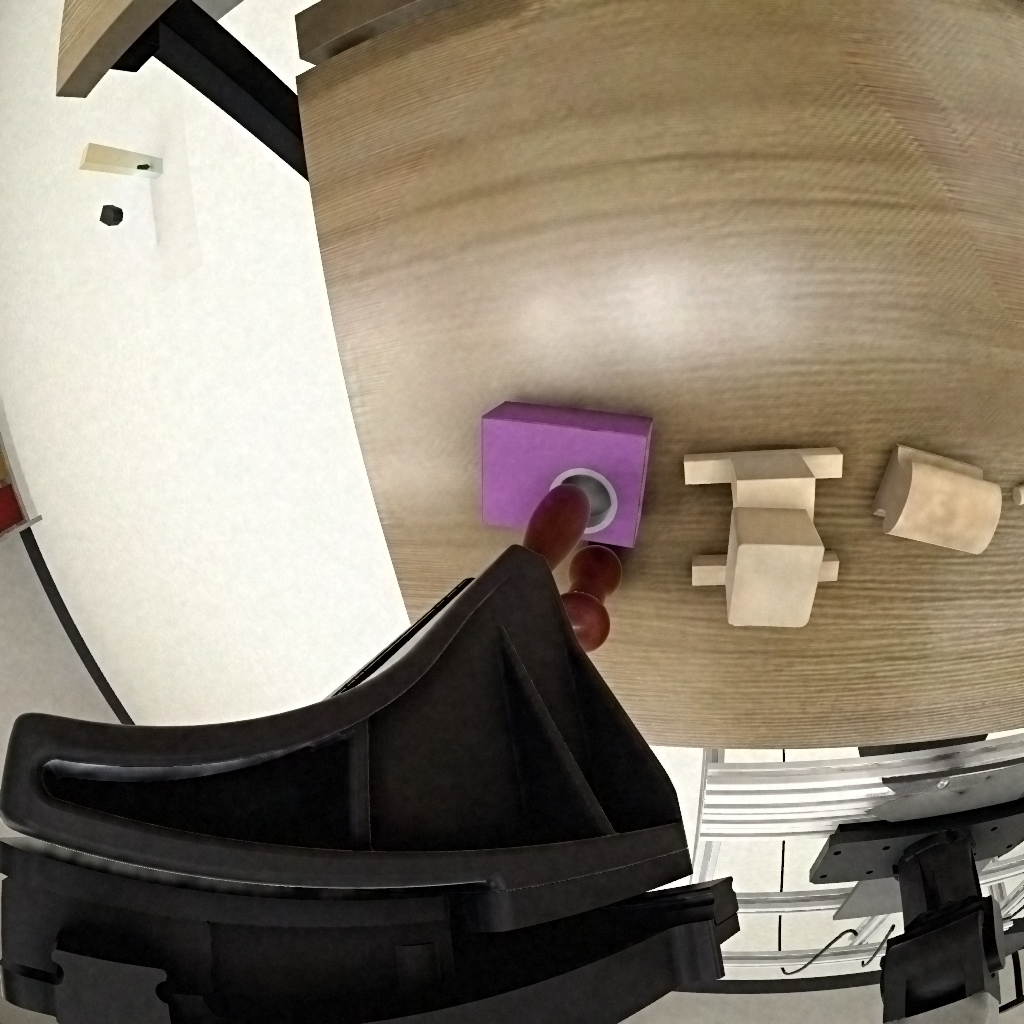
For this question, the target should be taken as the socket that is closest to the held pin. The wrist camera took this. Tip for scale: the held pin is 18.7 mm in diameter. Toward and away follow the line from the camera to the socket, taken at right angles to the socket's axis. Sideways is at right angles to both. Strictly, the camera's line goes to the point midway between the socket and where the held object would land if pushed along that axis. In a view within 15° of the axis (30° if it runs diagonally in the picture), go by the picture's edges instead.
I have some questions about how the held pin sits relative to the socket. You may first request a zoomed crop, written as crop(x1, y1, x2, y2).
crop(490, 430, 660, 600)
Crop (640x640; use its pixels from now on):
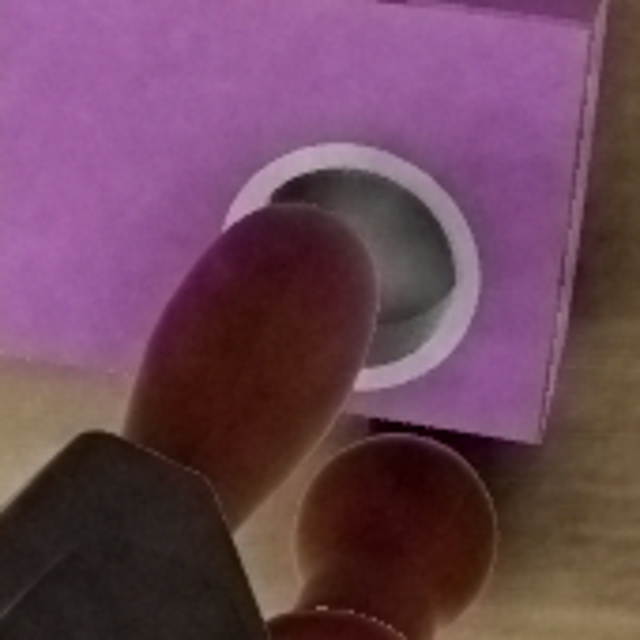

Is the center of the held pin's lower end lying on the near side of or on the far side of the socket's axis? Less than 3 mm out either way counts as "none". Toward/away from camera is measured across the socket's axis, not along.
none

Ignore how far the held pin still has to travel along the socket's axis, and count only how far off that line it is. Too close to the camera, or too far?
Too close.

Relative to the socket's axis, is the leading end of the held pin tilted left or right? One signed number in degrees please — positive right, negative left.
0
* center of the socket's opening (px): (347, 270)
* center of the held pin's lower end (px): (299, 276)
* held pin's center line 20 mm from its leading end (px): (250, 363)
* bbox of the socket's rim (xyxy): [242, 168, 455, 367]
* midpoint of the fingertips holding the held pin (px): (40, 525)
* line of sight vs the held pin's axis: 27°
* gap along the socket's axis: 0.0086 m
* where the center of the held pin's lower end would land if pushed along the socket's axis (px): (317, 243)
